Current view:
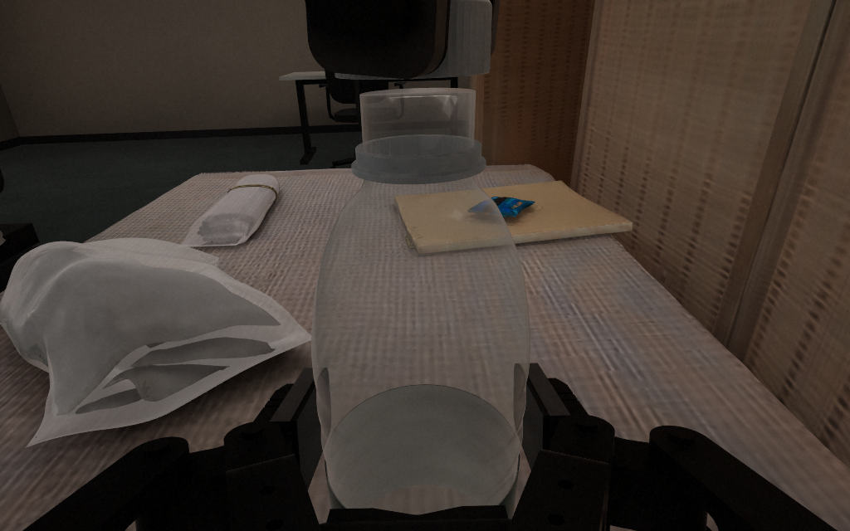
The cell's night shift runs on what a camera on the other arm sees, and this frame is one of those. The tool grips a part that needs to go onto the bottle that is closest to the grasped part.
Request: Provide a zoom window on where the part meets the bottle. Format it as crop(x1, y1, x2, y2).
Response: crop(280, 0, 560, 280)
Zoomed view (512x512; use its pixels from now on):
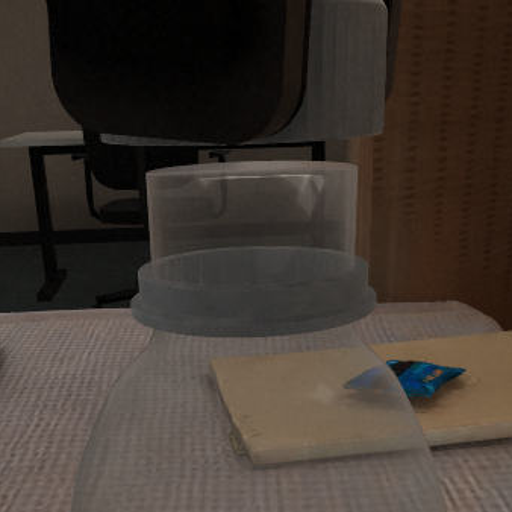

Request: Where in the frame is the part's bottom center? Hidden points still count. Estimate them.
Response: (242, 136)

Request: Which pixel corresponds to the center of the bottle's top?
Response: (252, 168)

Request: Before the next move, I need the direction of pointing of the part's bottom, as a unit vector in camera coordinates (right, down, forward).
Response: [0.03, 0.91, 0.42]

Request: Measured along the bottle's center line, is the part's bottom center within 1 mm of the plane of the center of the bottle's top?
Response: No

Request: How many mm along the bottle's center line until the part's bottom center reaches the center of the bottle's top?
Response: 4.2 mm

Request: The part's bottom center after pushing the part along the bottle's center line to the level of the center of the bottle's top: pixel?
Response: (243, 176)

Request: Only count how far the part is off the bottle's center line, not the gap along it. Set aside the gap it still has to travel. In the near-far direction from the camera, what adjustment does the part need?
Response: Move it farther from the camera.

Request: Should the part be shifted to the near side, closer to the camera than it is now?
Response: No

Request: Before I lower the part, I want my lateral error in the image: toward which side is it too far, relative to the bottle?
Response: The left.

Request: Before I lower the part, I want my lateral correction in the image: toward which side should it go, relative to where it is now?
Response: The right.
